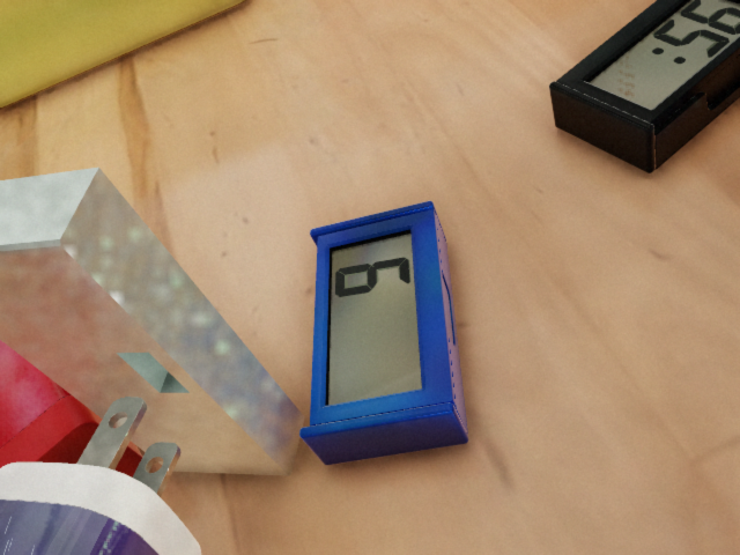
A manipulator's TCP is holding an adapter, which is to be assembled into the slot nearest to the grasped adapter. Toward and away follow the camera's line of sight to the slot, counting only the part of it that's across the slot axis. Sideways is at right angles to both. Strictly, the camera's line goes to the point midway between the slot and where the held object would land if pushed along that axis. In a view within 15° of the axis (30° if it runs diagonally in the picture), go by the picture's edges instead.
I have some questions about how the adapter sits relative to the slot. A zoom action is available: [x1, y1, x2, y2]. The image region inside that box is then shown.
[0, 165, 390, 555]
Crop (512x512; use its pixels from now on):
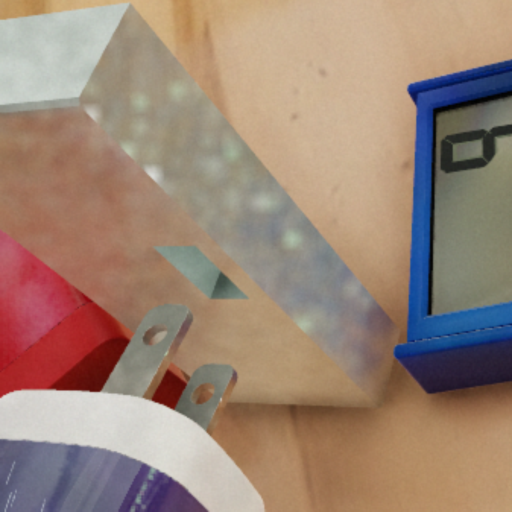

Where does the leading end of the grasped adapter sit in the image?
(198, 337)

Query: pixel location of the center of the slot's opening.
(202, 273)

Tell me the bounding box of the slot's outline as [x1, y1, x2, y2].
[152, 245, 249, 299]

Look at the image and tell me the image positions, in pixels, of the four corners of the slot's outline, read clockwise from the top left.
(152, 246), (194, 245), (249, 298), (209, 299)

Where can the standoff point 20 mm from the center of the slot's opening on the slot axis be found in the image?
(149, 411)

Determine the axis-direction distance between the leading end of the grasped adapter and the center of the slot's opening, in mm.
10.9

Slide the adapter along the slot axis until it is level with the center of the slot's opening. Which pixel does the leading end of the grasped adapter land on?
(225, 264)

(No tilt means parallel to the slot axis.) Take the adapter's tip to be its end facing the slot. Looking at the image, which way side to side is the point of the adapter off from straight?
Right

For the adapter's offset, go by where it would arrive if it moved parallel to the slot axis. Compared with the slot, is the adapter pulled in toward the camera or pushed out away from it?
Pulled in

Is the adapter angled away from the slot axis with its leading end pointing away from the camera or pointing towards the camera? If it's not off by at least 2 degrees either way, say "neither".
Away

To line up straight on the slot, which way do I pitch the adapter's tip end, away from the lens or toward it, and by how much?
Toward the lens, 7°
